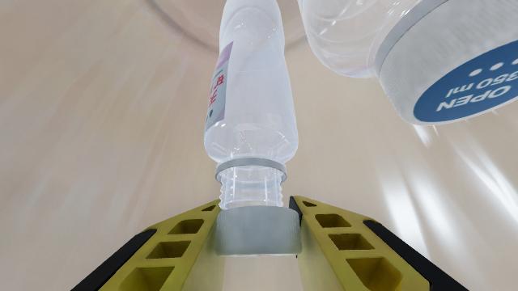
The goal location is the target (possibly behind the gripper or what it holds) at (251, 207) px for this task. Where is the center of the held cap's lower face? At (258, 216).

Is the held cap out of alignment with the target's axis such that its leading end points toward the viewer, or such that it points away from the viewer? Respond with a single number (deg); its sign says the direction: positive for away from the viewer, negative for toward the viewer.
3

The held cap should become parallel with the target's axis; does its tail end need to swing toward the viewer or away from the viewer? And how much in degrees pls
Away, 3°
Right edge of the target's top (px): (283, 207)
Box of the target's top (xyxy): [218, 199, 283, 213]
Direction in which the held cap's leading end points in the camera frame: [-0.02, -0.83, 0.56]
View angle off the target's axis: 79°
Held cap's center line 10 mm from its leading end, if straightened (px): (258, 242)
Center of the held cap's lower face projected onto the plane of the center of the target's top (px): (258, 207)
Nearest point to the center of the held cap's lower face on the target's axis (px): (251, 215)
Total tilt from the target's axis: 3°
